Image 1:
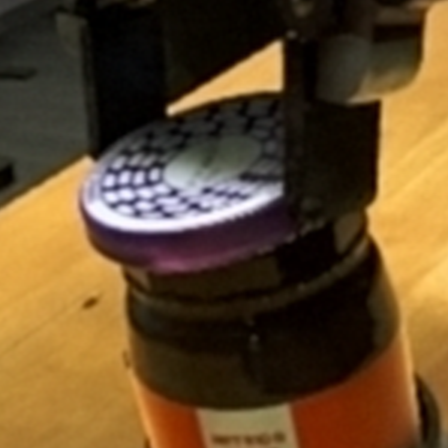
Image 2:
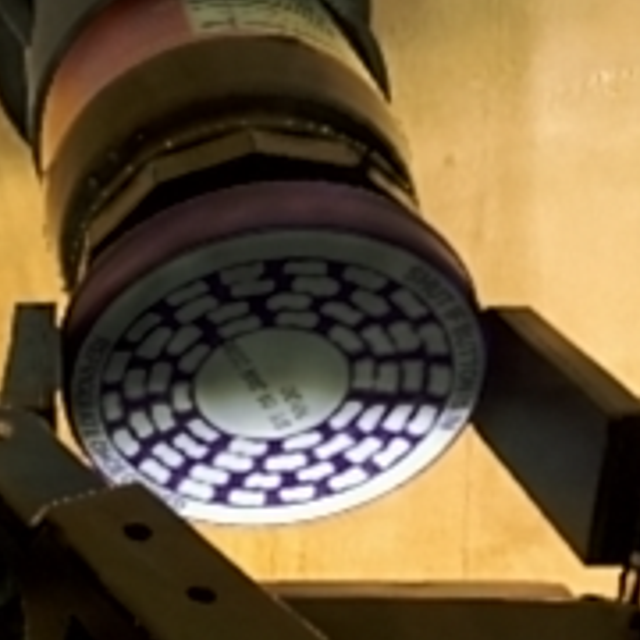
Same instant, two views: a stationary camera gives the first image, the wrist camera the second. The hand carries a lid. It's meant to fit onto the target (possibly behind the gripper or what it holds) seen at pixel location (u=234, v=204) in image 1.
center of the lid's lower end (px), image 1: [220, 188]
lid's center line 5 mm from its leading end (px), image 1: [214, 170]
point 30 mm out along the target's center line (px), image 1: [208, 86]
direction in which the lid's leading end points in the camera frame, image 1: [0.31, 0.79, 0.52]
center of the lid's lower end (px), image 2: [263, 353]
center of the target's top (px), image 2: [256, 315]
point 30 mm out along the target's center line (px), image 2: [293, 441]
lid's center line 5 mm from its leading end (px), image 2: [268, 374]
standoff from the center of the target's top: 6 mm
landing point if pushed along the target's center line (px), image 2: [257, 331]
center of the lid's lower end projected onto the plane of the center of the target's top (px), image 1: [225, 210]
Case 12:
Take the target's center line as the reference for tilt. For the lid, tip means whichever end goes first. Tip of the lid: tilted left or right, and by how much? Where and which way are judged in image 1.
Right by 4°
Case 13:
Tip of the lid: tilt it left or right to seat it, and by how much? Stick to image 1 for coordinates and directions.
Left by 4°
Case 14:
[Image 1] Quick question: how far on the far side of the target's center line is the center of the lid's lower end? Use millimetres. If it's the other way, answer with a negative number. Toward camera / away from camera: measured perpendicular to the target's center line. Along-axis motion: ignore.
-2
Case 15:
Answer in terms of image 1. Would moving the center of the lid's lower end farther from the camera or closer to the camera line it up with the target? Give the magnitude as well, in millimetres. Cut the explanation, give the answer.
2 mm farther
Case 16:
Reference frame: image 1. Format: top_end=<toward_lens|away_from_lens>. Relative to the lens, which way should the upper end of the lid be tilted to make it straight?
top_end=away_from_lens
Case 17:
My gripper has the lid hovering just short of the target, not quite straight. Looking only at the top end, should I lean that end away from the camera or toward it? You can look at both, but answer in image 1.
Away from the camera.
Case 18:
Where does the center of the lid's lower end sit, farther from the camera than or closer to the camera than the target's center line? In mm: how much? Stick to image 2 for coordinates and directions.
3 mm farther
